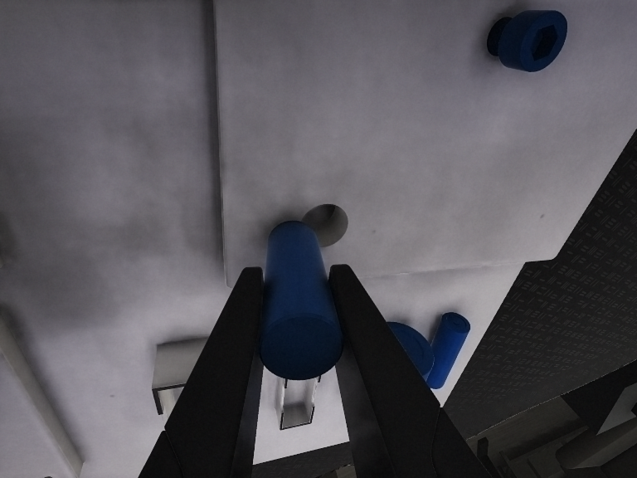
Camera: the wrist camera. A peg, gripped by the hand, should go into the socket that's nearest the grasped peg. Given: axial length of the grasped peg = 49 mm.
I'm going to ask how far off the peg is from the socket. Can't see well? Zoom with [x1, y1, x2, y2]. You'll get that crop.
[160, 150, 410, 400]
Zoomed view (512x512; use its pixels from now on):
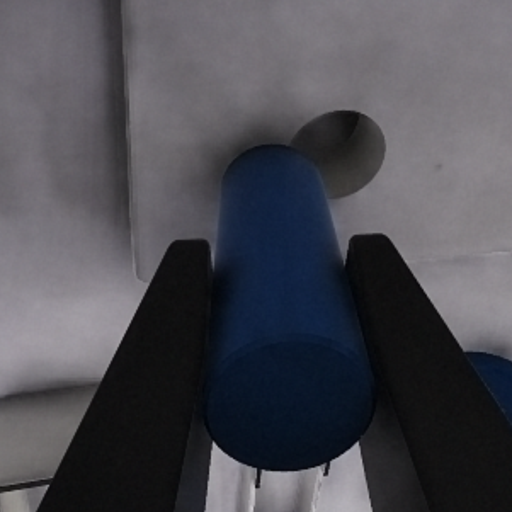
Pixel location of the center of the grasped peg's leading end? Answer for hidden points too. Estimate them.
(272, 191)
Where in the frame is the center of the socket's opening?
(336, 157)
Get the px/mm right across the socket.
6.2
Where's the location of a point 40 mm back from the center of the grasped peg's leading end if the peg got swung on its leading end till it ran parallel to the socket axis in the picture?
(348, 395)
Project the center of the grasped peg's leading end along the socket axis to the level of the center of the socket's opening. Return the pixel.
(267, 178)
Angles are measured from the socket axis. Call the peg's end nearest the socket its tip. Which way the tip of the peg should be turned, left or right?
It should be turned to the left.
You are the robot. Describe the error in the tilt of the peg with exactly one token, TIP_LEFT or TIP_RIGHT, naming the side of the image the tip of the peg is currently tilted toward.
TIP_RIGHT
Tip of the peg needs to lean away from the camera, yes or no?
No
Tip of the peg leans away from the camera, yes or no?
Yes
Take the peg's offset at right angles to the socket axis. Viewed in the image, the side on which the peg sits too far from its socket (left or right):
Left
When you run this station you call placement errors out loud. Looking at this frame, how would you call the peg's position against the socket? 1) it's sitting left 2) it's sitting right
1
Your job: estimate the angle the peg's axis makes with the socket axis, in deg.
14.9°
